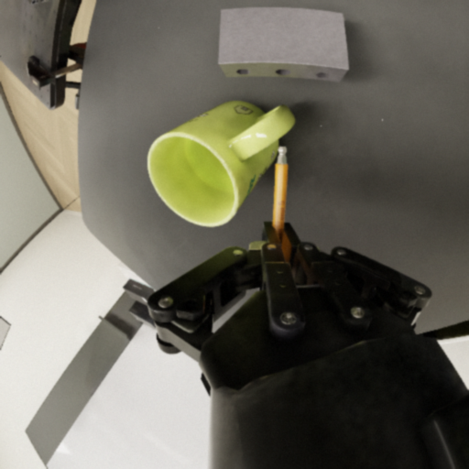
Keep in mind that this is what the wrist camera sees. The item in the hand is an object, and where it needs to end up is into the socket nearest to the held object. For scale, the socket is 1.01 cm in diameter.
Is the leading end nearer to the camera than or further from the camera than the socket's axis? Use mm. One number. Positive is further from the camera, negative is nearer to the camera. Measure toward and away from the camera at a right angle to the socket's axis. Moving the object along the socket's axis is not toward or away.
-1.5

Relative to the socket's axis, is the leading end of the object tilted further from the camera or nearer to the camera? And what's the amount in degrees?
6 degrees nearer

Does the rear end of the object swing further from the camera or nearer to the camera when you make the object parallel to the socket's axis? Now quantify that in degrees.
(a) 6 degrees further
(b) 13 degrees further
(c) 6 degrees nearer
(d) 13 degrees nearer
c

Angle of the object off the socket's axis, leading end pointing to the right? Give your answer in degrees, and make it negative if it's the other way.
0

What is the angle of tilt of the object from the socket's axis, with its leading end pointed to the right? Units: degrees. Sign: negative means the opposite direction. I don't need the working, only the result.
0

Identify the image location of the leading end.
(282, 146)

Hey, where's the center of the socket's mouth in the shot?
(283, 72)

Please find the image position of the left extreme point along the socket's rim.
(275, 72)

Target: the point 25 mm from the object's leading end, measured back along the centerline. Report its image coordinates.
(281, 185)

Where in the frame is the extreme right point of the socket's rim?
(291, 72)

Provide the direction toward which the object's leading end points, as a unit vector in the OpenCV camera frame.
[0.00, -0.93, -0.37]

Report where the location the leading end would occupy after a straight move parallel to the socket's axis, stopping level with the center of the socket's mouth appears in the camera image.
(283, 71)

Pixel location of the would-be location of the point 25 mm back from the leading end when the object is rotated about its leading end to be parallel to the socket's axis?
(280, 186)

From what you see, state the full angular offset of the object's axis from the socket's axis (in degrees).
6
